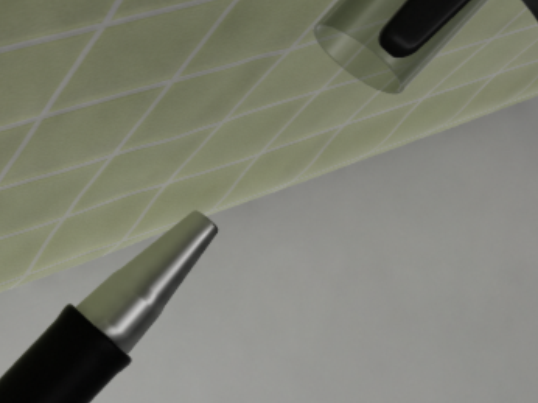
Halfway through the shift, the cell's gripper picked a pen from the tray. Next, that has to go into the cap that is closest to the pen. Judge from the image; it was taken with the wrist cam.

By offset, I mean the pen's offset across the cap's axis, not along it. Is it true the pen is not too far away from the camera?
No
